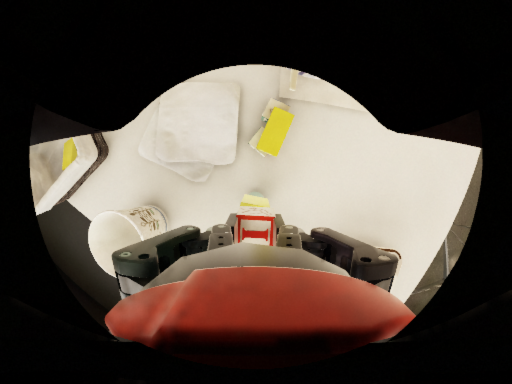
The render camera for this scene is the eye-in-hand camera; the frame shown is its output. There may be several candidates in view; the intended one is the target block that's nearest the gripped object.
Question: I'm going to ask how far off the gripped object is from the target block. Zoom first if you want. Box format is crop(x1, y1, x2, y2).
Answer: crop(210, 160, 310, 260)
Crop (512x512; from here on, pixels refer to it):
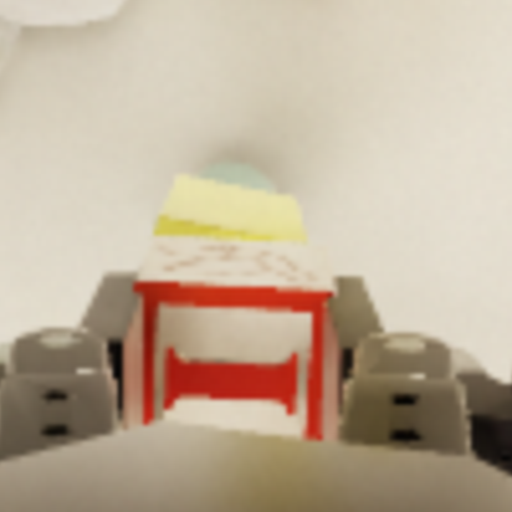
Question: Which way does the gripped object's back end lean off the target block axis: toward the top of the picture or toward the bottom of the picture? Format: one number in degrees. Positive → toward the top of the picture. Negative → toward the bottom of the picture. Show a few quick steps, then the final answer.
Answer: Leading end at (235, 323)
20 mm back along its center line: (232, 360)
If it were straight, that would be at (235, 356)
The difference has a component of 4.5 px toward the bottom of the picture
At about 6.11 px/mm, that's 4.5 / 6.11 = 0.7 mm
Its back end leans asin(0.7 / 20) = 2° that way, so its leading end points toward the top of the picture
Answer: -2
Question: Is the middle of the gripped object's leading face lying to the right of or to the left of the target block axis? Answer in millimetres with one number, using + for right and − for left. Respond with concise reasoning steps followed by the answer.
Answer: Leading end at (235, 323), target block at (218, 305)
Gap along the axis ≈ 19.5 mm
Pushed straight on, it lands at (236, 296)
Its miss has a component of 17.7 px right
Scale that way ≈ 5.3 px/mm
Offset = 17.7 / 5.3 = 3.3 mm
Answer: 3.3
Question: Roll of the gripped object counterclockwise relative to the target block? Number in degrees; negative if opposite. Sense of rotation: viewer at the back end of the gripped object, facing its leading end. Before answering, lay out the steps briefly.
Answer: Across its leading end, its midline runs from (149, 318) to (322, 327)
Matched to the target block, that would run from (151, 306) to (320, 339)
So it's rolled about 9° counterclockwise
Answer: 9
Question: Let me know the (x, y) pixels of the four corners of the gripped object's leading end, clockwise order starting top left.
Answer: (152, 234), (327, 243), (316, 407), (147, 398)
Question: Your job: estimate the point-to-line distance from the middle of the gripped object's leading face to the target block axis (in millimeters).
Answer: 3.7 mm
